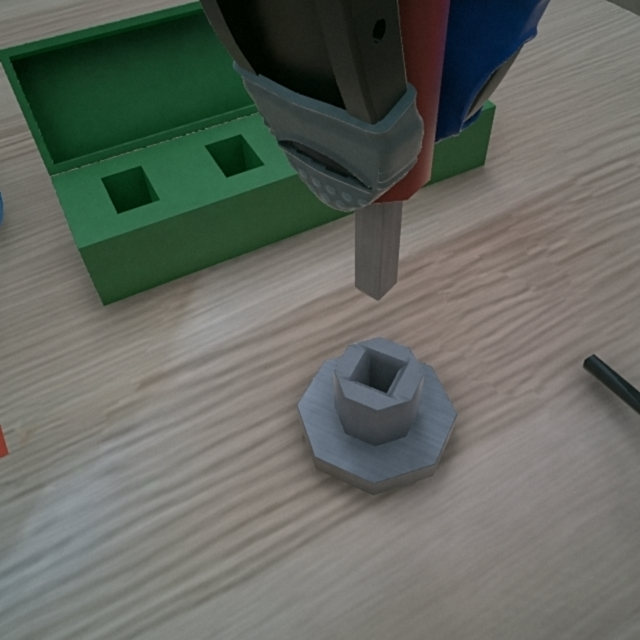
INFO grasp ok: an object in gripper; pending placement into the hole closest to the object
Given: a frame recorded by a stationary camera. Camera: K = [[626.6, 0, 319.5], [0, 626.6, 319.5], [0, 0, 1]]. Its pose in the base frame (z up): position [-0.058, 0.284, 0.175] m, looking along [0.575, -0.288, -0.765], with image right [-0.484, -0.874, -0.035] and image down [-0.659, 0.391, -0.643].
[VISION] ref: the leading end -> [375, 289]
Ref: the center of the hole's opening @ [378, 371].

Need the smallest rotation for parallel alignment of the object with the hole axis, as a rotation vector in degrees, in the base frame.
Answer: [0, 0, 0]

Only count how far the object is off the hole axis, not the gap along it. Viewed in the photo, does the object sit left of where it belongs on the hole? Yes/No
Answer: Yes

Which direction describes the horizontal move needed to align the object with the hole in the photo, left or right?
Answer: Right

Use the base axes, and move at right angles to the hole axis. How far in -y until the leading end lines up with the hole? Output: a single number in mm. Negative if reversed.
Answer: +1.1

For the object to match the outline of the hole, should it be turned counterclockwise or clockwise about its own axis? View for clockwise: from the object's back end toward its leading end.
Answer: counterclockwise

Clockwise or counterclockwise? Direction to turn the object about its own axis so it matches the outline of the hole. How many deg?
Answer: counterclockwise, 12°

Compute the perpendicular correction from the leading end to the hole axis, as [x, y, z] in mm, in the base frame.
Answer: [-1.9, -1.1, 0.0]

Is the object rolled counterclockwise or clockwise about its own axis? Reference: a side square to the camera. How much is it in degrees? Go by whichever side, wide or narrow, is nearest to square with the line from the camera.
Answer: clockwise, 35°

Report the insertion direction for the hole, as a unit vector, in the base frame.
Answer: [0.00, 0.00, -1.00]

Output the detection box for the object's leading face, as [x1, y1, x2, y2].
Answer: [355, 274, 396, 304]

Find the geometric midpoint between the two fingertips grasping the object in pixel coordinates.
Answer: [386, 160]

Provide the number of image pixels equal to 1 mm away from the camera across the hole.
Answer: 2.9

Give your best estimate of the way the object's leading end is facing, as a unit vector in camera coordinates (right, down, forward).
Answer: [0.04, 0.64, 0.76]

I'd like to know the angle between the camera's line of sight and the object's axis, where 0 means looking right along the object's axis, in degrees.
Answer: 43°

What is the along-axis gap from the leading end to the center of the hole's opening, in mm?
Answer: 33.4 mm

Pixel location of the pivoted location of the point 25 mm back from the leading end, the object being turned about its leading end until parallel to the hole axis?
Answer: [379, 210]

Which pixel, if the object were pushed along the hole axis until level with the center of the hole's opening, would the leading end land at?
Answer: [371, 368]
